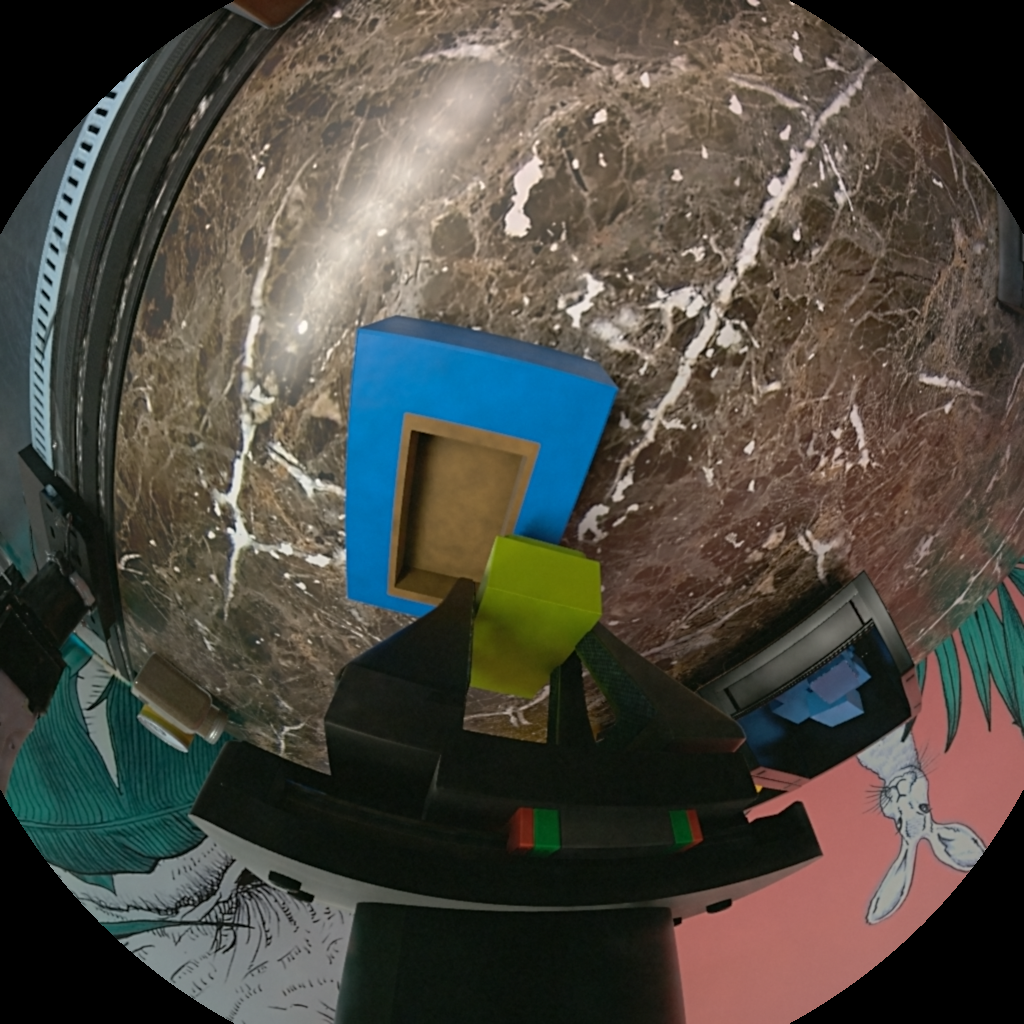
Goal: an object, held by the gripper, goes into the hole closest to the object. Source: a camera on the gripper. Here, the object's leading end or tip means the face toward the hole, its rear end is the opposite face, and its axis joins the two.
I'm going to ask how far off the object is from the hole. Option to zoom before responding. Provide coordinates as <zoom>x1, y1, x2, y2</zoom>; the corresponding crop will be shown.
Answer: <zoom>310, 310, 790, 790</zoom>
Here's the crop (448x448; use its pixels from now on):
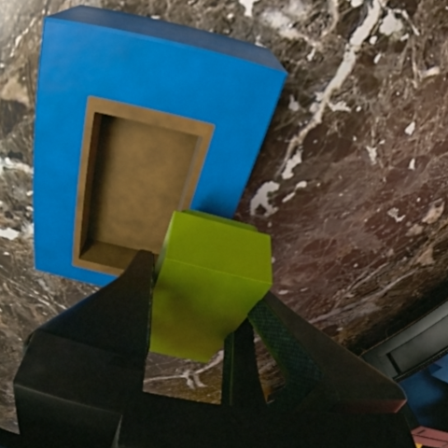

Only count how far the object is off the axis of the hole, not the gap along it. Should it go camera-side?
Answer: Yes.

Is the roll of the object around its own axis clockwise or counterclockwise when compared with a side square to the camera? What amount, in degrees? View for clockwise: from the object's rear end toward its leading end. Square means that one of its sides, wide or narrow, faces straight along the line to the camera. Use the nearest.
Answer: clockwise, 12 deg

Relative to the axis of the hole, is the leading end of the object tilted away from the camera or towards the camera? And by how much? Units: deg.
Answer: towards, 8 deg

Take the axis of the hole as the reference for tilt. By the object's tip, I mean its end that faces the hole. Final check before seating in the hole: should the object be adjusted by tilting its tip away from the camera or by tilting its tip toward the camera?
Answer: It should be adjusted by tilting its tip 8° away from the camera.

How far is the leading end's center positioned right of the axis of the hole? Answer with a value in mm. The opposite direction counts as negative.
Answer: 27.5

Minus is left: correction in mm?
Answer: -27.5 mm

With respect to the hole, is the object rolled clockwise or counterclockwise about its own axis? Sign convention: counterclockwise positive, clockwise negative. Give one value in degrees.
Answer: -1
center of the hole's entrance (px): (131, 206)
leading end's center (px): (197, 267)
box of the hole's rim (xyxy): [78, 111, 203, 277]
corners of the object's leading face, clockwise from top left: (182, 206), (260, 226), (208, 311), (149, 297)
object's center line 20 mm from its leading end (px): (191, 313)
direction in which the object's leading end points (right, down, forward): [0.11, -0.65, 0.75]
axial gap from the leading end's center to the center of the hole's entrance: 10.4 mm
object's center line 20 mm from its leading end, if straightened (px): (196, 309)
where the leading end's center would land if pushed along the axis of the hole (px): (198, 249)
